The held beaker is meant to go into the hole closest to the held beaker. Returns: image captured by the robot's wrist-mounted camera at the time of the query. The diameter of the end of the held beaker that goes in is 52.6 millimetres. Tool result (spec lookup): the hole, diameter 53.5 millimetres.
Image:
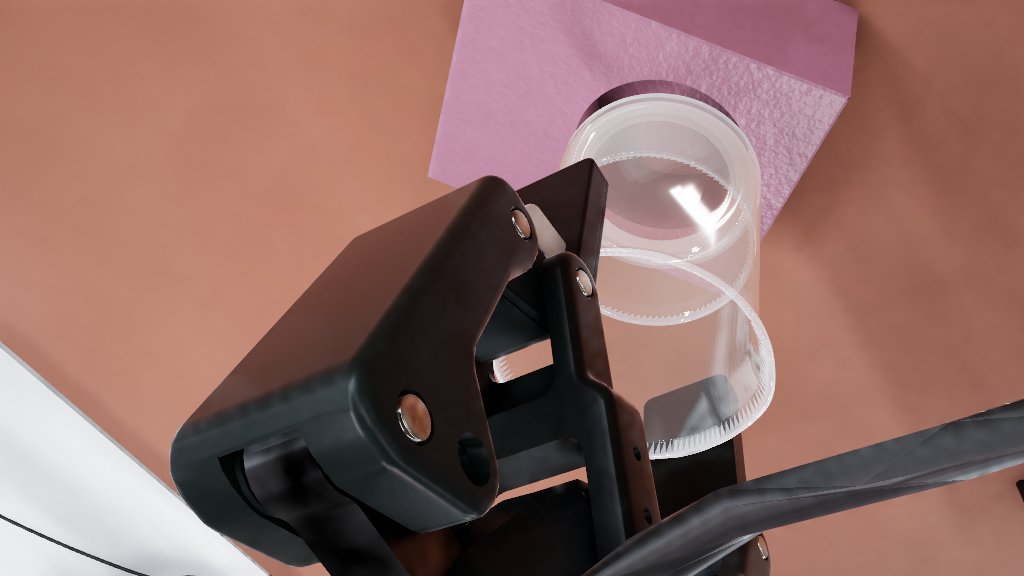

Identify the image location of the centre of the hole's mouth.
(658, 159)
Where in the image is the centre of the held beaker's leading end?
(659, 179)
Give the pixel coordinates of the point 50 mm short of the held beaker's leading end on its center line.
(637, 298)
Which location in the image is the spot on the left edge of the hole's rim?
(575, 132)
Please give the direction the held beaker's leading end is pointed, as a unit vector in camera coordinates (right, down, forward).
[0.22, -0.62, 0.75]
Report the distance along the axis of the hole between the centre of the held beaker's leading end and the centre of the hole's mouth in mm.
32.0 mm
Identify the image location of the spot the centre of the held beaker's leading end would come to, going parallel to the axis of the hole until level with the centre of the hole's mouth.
(680, 117)
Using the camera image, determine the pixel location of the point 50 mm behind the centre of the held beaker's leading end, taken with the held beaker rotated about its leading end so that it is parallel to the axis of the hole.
(616, 305)
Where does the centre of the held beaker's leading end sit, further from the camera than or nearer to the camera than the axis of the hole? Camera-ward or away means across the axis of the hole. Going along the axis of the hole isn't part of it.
Nearer
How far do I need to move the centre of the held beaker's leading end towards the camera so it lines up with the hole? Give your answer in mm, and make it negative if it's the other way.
-16.3
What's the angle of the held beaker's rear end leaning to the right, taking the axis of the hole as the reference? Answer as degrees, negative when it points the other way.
+5
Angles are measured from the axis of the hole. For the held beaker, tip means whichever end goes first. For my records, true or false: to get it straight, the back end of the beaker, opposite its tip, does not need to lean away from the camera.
False
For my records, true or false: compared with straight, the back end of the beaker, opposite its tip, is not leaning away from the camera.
True
